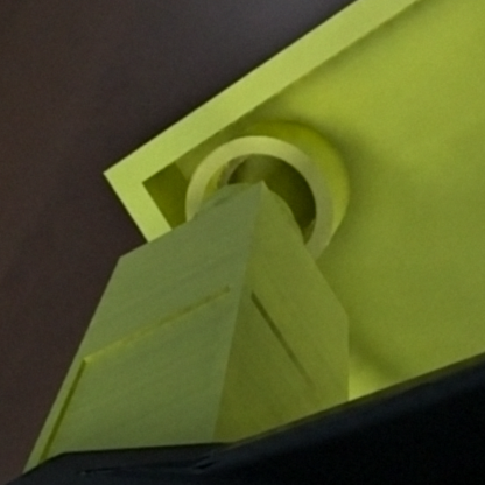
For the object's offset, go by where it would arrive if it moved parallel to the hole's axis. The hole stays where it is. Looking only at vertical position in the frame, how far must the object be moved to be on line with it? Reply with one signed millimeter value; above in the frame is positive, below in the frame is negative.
+1 mm

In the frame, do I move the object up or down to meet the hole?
up

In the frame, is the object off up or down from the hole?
down

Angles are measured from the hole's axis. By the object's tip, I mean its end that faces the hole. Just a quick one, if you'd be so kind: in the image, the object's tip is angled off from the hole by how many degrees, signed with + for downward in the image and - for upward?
-10°

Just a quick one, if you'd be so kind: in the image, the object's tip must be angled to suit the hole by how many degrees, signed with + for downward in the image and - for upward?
+10°

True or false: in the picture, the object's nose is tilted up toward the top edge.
True

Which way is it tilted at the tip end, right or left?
left

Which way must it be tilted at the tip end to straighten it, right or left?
right

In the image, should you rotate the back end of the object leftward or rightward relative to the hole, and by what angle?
Leftward, 8°
